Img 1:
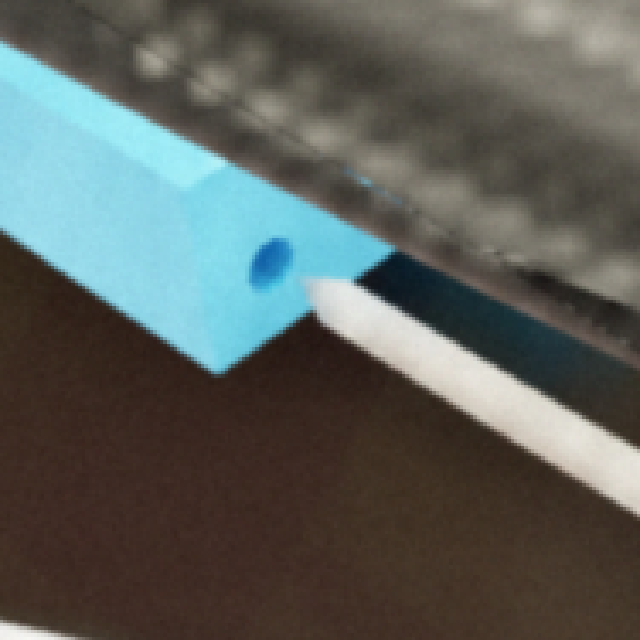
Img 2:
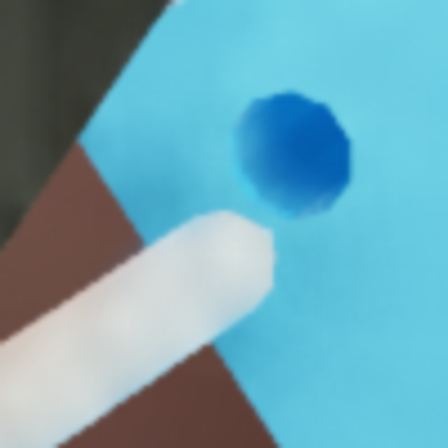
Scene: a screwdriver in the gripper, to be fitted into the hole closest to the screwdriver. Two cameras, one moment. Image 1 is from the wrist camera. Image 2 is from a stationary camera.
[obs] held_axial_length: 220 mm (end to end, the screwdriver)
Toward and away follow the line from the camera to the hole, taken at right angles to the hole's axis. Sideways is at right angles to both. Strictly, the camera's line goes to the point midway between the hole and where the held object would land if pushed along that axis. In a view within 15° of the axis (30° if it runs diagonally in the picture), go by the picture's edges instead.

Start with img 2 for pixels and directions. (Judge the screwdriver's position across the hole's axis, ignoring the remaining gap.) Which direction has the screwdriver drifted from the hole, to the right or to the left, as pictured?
It has drifted to the left.
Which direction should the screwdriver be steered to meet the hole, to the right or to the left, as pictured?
It should be steered to the right.
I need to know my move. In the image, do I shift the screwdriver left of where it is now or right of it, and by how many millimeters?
Right of it, 1 mm
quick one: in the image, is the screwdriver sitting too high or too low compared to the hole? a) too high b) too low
b
